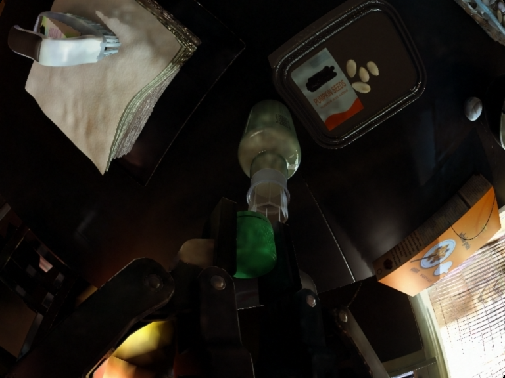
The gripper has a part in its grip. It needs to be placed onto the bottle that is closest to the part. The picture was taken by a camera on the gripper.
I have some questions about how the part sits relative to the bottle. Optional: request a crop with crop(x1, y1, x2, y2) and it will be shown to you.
crop(170, 160, 330, 320)
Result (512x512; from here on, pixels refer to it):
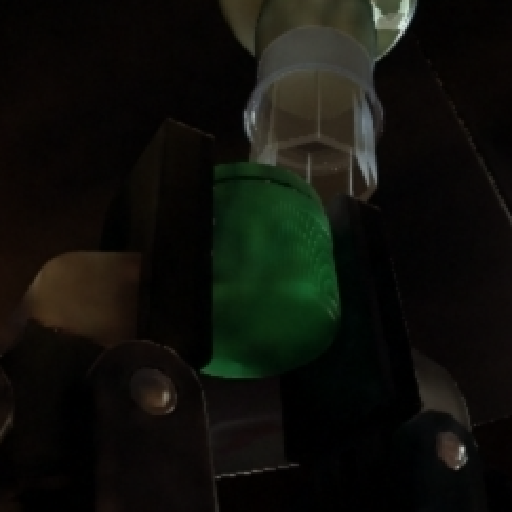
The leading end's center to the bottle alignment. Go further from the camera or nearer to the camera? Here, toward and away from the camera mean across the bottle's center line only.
nearer
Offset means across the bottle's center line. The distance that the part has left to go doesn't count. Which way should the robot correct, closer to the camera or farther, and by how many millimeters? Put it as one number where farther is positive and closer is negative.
-2 mm
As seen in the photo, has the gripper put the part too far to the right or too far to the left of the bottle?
It has put it too far to the left.
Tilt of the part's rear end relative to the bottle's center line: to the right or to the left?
right
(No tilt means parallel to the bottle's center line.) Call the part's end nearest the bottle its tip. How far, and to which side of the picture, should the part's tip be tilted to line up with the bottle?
8° to the right
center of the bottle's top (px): (312, 183)
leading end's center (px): (242, 221)
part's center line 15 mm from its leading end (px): (246, 299)
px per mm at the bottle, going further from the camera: 4.5
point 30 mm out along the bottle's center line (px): (305, 343)
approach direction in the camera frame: [0.08, -0.59, 0.80]
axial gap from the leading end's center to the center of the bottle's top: 7 mm
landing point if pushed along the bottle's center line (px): (247, 188)
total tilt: 8 degrees
